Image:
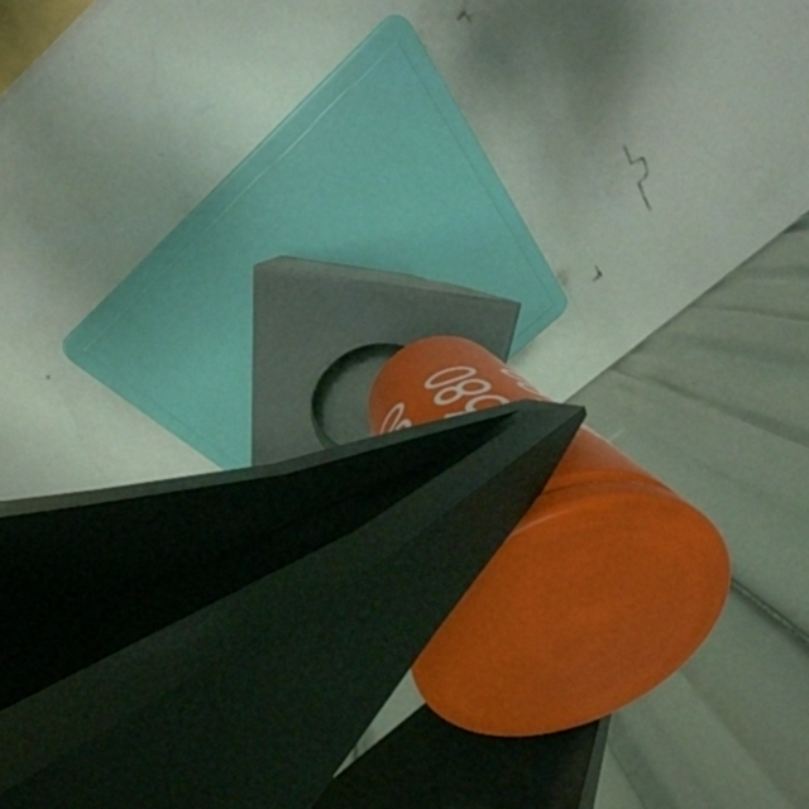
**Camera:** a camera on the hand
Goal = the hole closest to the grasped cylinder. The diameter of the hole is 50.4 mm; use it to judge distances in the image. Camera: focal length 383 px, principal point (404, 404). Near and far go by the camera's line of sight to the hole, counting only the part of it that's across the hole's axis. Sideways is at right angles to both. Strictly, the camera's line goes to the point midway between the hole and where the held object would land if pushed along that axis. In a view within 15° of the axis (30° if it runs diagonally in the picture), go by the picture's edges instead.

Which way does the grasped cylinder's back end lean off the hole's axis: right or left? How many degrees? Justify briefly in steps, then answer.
Leading end at (438, 405)
50 mm back along its center line: (496, 501)
If it were straight, that would be at (511, 497)
The difference has a component of 14.7 px left
At about 4.84 px/mm, that's 14.7 / 4.84 = 3.0 mm
Its back end leans asin(3.0 / 50) = 3° that way, so its leading end points right
Final answer: 3° left

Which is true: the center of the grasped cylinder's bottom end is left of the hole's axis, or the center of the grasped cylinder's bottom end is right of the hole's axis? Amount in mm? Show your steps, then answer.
Leading end at (438, 405), hole at (382, 411)
Gap along the axis ≈ 18.2 mm
Pushed straight in, it lands at (424, 386)
Its miss has a component of 48.7 px right
Scale that way ≈ 2.72 px/mm
Offset = 48.7 / 2.72 = 17.9 mm
Final answer: 17.9 mm right

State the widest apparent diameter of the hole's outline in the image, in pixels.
139

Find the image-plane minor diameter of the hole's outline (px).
125

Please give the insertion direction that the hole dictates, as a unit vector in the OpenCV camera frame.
[-0.22, -0.38, 0.90]

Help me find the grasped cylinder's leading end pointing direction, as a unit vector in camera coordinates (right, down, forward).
[-0.16, -0.39, 0.91]

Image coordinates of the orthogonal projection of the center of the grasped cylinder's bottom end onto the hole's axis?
(391, 433)
